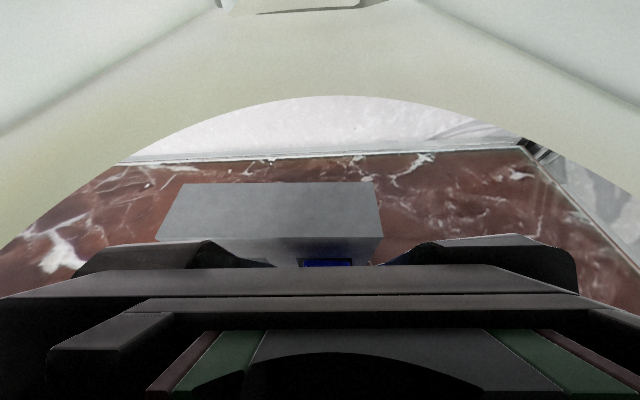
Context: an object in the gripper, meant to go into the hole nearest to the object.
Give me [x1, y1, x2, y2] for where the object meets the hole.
[250, 210, 370, 330]
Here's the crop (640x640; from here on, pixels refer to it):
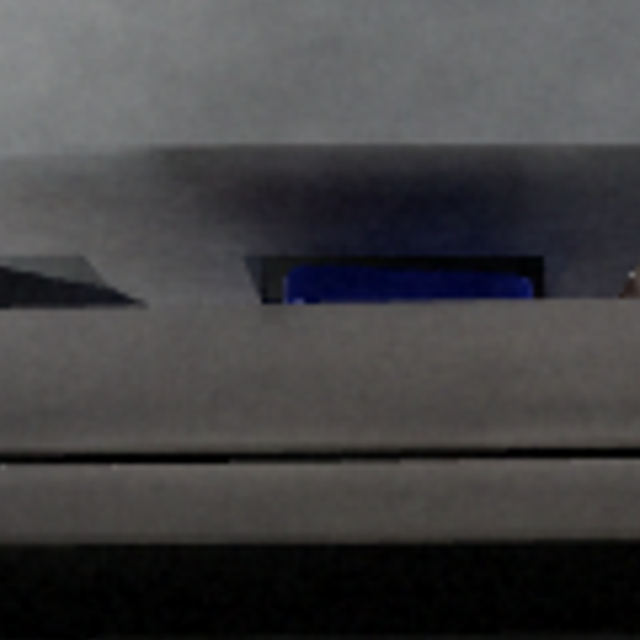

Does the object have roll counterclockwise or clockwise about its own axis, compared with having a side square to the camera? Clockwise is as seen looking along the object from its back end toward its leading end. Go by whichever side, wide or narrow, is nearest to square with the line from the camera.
clockwise

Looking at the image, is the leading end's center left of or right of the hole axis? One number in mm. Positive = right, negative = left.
0.3

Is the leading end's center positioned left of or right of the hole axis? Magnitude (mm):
right, 0.3 mm

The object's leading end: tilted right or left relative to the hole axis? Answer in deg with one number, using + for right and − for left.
0

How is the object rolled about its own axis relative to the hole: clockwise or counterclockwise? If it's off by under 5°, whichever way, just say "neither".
clockwise

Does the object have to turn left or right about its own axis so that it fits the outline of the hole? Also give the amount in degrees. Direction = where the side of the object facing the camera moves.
left, 9°
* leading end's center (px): (406, 282)
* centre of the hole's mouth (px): (404, 280)
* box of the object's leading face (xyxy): [284, 262, 528, 299]
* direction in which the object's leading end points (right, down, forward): [0.00, -0.82, 0.57]
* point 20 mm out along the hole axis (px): (406, 484)
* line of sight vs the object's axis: 74°

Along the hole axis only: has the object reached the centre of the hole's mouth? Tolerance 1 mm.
yes
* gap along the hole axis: 0.6 mm
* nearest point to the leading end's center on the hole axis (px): (404, 286)
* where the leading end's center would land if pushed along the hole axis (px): (406, 276)
